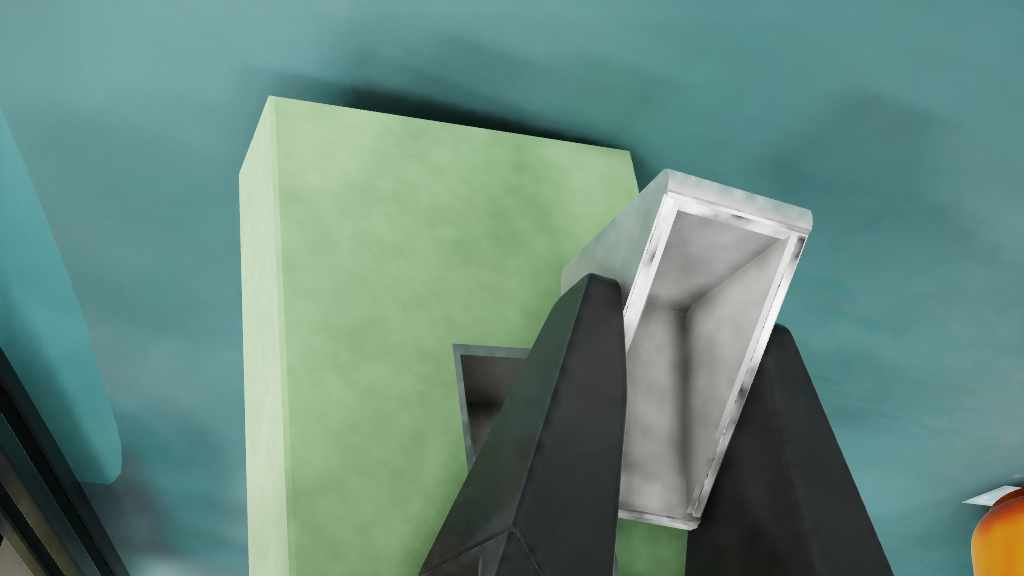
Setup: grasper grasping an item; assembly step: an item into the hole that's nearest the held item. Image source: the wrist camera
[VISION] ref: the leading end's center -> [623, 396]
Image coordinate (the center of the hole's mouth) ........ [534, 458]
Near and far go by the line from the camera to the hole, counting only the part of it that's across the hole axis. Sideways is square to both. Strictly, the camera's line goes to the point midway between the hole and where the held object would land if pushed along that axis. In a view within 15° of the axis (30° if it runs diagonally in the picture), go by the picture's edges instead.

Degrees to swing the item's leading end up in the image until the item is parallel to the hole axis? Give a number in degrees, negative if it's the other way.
-3
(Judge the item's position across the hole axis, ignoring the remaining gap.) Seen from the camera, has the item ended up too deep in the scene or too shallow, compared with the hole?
Too shallow
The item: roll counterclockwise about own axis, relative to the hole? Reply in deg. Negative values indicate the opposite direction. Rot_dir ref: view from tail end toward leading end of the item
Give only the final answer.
-10
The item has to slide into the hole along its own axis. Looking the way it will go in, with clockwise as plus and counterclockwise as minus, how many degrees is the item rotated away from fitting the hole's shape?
+10°
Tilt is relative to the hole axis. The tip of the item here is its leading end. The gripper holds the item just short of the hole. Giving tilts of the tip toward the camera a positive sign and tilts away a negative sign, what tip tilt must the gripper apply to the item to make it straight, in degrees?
+5°
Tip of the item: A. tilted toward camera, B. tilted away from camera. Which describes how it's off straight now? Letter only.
B
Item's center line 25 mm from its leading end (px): [732, 322]
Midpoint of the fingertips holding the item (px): [656, 310]
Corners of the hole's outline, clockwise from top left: [460, 354], [575, 361], [611, 566], [487, 569]
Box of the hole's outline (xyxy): [460, 354, 611, 569]
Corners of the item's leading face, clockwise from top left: [561, 269], [687, 300], [689, 531], [550, 507]
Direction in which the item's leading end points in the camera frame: [-0.38, 0.40, 0.83]
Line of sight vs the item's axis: 34 deg
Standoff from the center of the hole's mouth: 26.8 mm
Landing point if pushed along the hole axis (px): [534, 472]
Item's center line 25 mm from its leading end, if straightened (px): [734, 302]
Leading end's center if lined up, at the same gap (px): [622, 380]
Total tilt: 6 deg
